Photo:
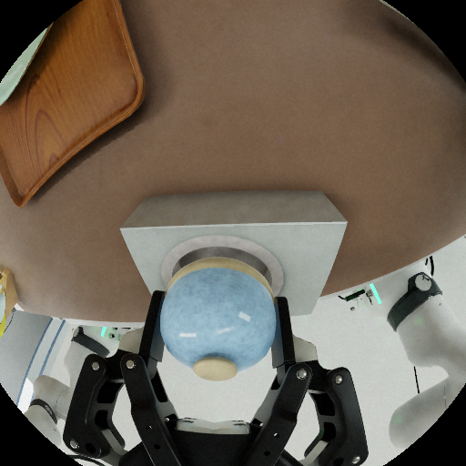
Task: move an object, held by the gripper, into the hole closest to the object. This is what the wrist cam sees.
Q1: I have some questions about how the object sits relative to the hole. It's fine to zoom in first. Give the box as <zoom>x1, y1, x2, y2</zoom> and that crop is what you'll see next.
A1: <zoom>100, 216, 350, 466</zoom>
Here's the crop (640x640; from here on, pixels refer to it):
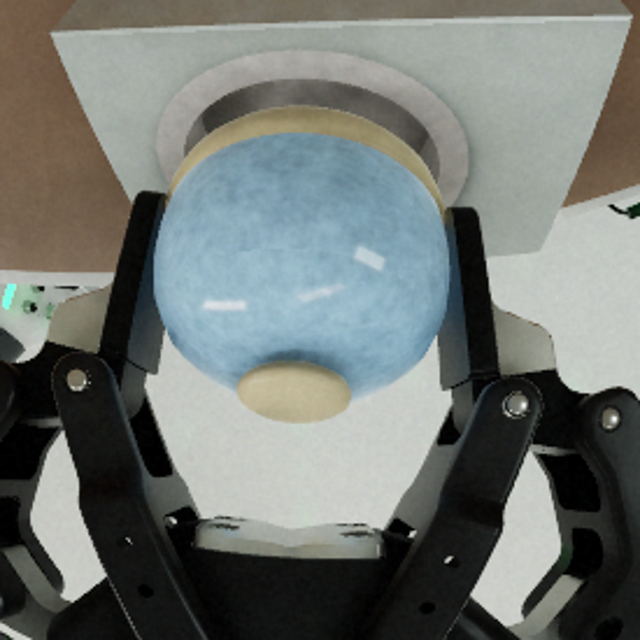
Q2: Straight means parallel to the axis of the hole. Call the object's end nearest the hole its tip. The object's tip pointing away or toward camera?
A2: away
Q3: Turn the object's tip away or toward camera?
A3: toward
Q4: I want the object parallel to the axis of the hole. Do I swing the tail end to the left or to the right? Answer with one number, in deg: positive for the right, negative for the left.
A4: -0.5
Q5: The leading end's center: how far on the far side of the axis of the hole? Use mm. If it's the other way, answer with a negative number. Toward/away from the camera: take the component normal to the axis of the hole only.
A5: 0
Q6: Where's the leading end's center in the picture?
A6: (305, 217)
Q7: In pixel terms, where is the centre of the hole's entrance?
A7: (310, 177)
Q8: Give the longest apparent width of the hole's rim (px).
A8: 256
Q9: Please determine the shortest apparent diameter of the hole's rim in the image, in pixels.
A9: 164
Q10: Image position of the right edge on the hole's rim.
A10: (436, 186)
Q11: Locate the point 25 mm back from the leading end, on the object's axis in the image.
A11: (300, 294)
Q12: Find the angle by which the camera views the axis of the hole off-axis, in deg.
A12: 51.1
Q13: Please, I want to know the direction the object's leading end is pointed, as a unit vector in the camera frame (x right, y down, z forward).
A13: [-0.01, -0.34, 0.94]
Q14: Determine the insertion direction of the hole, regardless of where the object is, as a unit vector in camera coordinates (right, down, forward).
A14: [0.02, -0.58, 0.82]
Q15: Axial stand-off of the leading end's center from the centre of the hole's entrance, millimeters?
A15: 12 mm
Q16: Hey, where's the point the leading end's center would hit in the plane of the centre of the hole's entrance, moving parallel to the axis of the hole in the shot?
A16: (308, 178)
